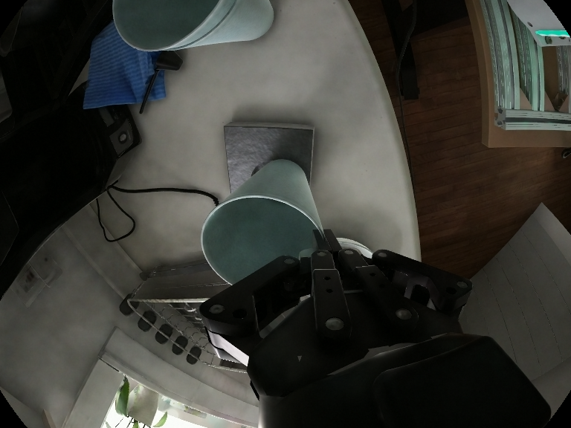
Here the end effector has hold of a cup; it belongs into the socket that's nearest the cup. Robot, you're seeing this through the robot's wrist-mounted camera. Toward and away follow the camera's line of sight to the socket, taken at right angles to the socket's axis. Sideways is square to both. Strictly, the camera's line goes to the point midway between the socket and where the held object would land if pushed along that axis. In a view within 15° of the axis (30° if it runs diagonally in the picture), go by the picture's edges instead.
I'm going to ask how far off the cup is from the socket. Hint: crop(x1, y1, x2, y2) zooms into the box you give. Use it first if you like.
crop(190, 140, 390, 340)
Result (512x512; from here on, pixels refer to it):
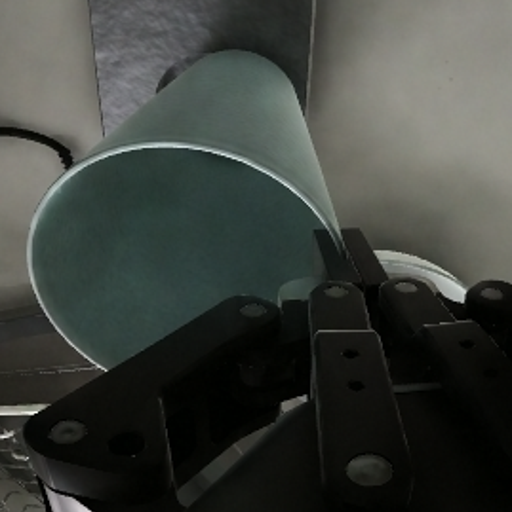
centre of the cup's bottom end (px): (236, 107)
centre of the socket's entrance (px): (215, 111)
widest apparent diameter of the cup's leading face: 122 px
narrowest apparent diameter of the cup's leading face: 111 px
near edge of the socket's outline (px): (239, 59)
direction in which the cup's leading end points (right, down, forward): [0.10, -0.50, 0.86]
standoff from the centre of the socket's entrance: 5.0 mm
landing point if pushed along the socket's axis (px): (238, 102)
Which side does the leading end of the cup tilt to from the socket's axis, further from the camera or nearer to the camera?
further
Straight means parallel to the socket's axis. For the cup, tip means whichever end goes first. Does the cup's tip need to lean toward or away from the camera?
It needs to lean toward the camera.
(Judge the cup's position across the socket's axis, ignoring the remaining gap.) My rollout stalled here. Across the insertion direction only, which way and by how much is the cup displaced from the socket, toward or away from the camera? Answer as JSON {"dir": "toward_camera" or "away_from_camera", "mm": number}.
{"dir": "toward_camera", "mm": 9.8}
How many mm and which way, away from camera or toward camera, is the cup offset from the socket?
9.8 mm toward the camera.
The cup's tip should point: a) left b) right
b
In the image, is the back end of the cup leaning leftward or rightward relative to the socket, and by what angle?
Rightward, 3°
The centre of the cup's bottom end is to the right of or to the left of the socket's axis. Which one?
right
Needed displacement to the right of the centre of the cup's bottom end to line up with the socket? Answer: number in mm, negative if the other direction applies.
-7.8
